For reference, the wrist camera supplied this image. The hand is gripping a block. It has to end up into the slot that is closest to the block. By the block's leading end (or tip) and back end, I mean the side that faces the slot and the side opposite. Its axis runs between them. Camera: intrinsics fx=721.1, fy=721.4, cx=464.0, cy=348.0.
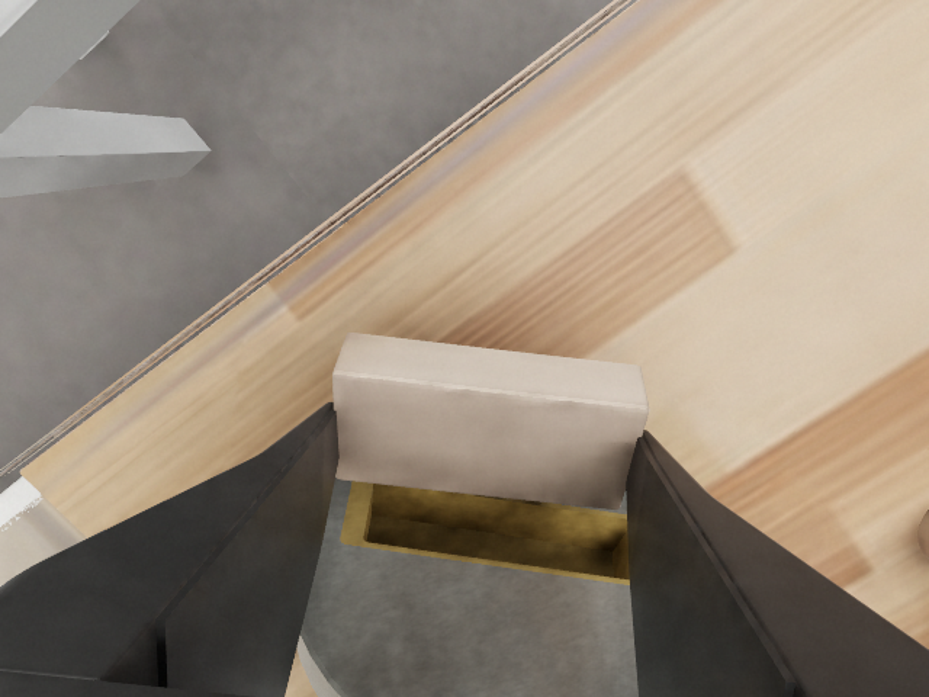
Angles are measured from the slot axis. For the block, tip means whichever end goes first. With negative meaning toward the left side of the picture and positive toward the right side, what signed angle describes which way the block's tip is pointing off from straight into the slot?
+7°
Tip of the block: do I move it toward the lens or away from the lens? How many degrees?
Away from the lens, 13°
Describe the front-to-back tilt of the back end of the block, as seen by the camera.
Leaning away from the camera
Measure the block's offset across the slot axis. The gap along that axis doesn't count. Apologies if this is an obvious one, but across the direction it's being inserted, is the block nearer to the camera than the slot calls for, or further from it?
further
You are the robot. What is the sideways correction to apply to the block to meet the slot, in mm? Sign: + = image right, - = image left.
+9.0 mm
